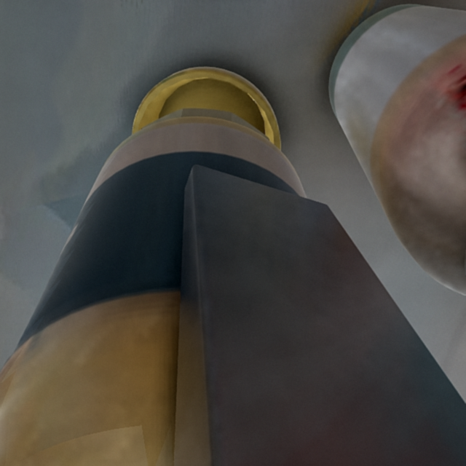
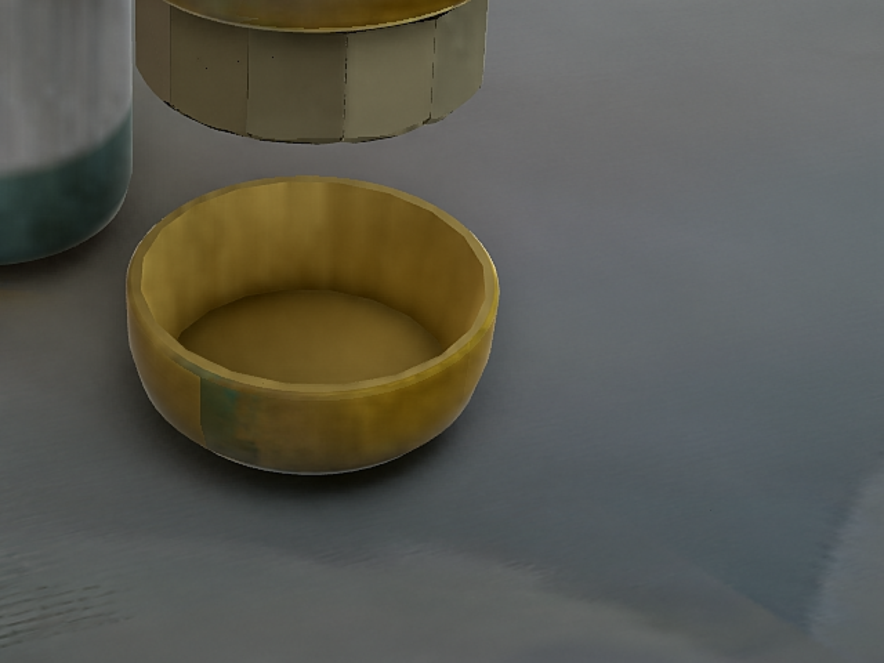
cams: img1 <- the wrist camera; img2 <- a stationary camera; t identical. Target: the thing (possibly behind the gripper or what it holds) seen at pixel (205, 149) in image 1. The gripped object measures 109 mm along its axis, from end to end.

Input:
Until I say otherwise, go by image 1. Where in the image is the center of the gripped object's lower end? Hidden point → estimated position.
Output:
(202, 186)

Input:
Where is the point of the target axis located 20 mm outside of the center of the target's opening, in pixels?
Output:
(198, 166)

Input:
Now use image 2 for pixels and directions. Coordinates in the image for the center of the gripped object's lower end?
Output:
(312, 70)

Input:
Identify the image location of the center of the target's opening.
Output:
(313, 278)

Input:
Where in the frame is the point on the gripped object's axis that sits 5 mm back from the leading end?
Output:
(313, 41)

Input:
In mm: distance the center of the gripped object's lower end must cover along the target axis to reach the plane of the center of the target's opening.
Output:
37.7 mm

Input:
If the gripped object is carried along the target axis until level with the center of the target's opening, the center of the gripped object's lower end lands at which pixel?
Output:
(304, 266)

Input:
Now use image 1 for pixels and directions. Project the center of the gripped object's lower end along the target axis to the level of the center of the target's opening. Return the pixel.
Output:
(214, 149)

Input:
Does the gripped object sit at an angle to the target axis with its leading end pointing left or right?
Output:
Left

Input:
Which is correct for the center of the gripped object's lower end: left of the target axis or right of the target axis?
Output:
Right

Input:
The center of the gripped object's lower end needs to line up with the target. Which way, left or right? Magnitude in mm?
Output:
Left, 3.4 mm
